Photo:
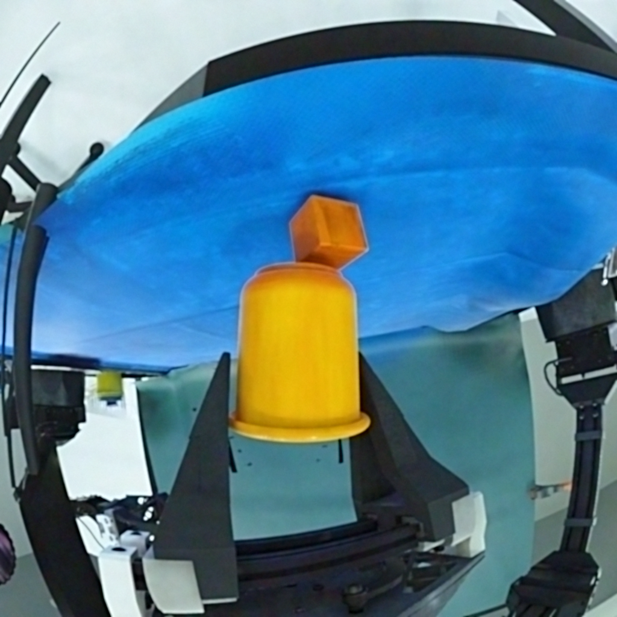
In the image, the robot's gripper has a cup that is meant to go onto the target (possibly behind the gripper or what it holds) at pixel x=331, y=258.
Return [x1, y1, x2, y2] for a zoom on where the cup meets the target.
[150, 190, 400, 440]
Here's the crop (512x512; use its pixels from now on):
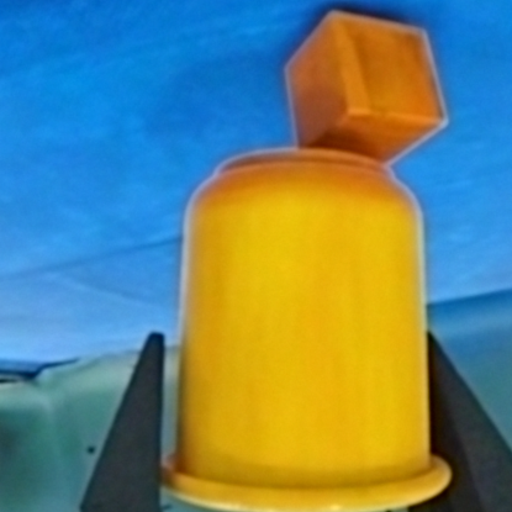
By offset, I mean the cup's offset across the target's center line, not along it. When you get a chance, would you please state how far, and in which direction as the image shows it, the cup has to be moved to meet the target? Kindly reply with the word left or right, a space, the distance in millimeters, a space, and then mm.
right 16 mm
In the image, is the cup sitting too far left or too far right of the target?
Left
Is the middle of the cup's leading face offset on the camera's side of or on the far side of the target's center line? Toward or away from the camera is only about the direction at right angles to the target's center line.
Camera's side
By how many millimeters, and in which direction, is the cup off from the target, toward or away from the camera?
4 mm toward the camera
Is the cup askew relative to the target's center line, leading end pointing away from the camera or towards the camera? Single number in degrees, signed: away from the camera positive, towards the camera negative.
-3
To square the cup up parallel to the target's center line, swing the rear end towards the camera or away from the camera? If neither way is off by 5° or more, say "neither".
neither
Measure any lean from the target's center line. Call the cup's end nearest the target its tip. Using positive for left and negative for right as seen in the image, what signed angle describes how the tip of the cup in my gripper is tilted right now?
-9°
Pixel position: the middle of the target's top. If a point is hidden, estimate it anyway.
[371, 141]
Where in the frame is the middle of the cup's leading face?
[304, 176]
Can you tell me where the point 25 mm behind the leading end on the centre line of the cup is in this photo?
[302, 293]
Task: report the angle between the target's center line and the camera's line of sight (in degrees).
68
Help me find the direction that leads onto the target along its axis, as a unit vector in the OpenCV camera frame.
[-0.14, -0.96, 0.24]
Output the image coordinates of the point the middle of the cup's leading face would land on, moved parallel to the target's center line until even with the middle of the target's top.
[300, 147]
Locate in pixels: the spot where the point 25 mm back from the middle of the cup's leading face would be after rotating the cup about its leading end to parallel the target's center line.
[321, 291]
